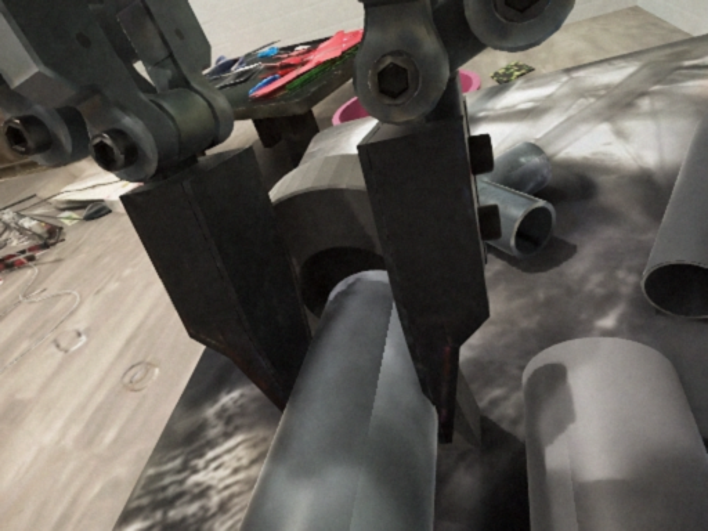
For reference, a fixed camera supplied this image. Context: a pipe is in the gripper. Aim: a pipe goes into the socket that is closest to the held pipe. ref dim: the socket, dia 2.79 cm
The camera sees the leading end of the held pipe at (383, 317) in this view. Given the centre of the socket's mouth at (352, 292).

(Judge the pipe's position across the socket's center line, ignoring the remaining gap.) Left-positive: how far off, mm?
-8 mm
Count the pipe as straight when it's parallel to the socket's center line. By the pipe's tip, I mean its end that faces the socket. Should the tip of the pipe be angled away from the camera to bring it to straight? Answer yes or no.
no
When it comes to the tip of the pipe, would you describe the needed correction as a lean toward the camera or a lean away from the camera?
Toward
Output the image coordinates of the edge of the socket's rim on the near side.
(360, 248)
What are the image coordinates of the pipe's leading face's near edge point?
(395, 271)
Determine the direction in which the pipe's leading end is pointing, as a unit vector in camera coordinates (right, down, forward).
[0.19, -0.56, 0.81]
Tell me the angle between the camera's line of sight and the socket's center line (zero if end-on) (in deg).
44
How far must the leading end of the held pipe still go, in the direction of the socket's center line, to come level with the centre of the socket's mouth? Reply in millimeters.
6 mm
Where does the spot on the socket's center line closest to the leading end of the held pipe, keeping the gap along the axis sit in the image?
(347, 311)
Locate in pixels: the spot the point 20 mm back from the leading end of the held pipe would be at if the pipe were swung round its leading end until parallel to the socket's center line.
(370, 390)
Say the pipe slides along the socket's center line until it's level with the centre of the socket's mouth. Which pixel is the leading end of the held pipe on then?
(386, 298)
